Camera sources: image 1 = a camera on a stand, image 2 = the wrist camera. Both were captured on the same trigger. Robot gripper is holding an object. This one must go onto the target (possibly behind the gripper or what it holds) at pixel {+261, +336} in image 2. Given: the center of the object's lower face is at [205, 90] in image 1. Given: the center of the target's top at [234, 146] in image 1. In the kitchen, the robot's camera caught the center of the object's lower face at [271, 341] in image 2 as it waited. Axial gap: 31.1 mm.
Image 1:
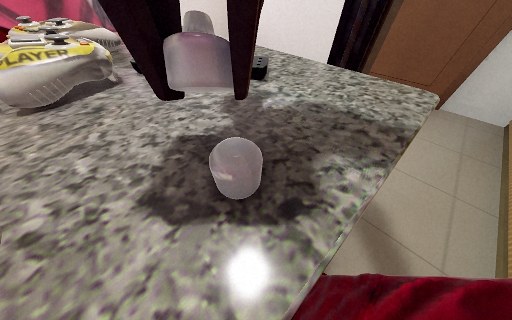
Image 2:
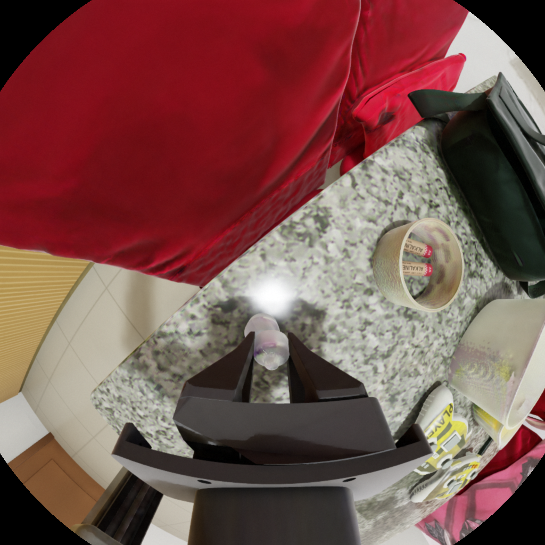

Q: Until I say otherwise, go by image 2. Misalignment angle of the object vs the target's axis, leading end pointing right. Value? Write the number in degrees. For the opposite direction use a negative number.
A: -1

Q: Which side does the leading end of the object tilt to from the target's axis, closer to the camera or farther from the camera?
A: closer

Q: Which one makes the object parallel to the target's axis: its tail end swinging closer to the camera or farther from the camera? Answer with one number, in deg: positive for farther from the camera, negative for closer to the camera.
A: -28

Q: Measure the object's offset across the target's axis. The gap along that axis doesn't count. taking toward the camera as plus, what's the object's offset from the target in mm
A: +5 mm

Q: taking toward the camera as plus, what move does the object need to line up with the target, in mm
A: -5 mm

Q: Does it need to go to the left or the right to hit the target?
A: left

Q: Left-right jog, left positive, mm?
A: 7 mm

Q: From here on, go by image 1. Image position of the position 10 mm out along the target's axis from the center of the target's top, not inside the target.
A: [232, 130]

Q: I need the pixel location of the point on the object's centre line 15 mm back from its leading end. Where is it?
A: [200, 38]

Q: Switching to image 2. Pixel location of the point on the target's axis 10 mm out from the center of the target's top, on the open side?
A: [261, 340]

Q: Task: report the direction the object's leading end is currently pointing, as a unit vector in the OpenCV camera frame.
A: [-0.02, -0.46, 0.89]

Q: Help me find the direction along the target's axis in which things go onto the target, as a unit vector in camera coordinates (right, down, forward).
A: [-0.02, 0.00, 1.00]

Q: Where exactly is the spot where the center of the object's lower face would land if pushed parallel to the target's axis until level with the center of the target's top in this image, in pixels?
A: [270, 330]

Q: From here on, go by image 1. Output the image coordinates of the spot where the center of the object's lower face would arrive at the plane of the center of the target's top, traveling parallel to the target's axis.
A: [219, 153]

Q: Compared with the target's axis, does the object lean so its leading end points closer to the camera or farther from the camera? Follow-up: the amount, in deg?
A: 27° closer

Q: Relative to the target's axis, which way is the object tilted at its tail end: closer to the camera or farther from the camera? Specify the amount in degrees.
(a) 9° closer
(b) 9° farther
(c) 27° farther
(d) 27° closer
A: c
